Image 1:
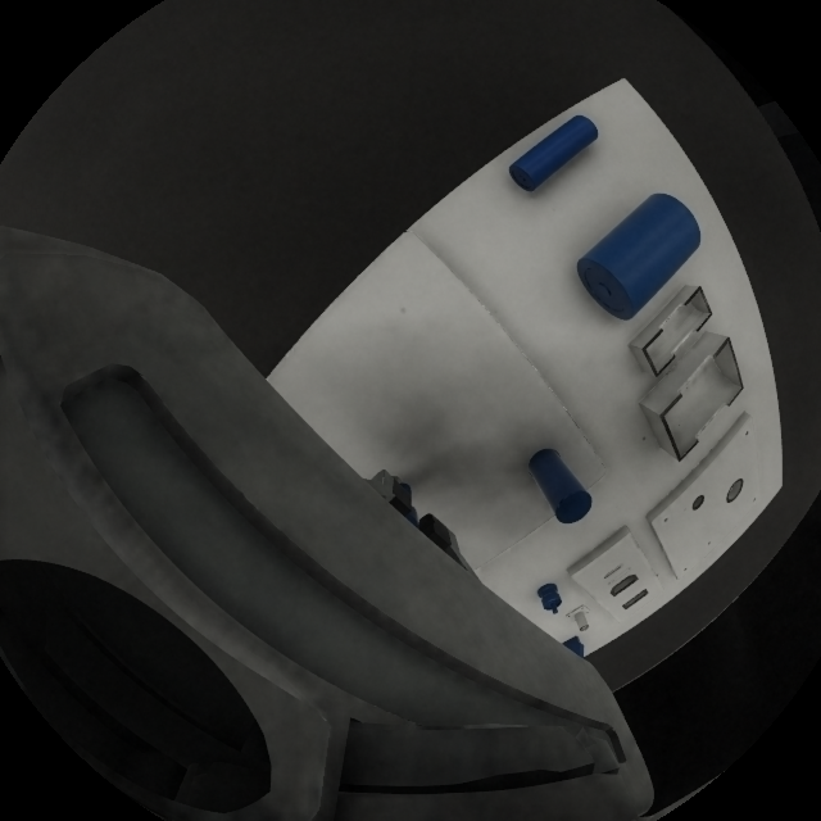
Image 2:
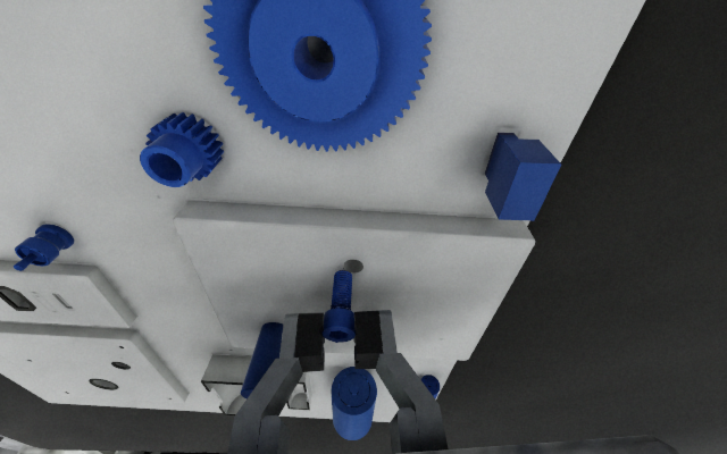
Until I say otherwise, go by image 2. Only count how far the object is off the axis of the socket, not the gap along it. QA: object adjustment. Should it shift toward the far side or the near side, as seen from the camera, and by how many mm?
Near side, 2.6 mm
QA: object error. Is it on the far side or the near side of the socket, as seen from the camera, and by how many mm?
Far side, 2.6 mm
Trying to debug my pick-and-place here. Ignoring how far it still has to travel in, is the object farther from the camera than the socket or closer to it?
Farther
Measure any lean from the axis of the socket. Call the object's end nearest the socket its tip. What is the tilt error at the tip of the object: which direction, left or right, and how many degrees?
Left, 2°
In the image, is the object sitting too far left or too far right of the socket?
Left
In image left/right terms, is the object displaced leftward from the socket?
Yes
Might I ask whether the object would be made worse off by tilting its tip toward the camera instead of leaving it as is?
Yes
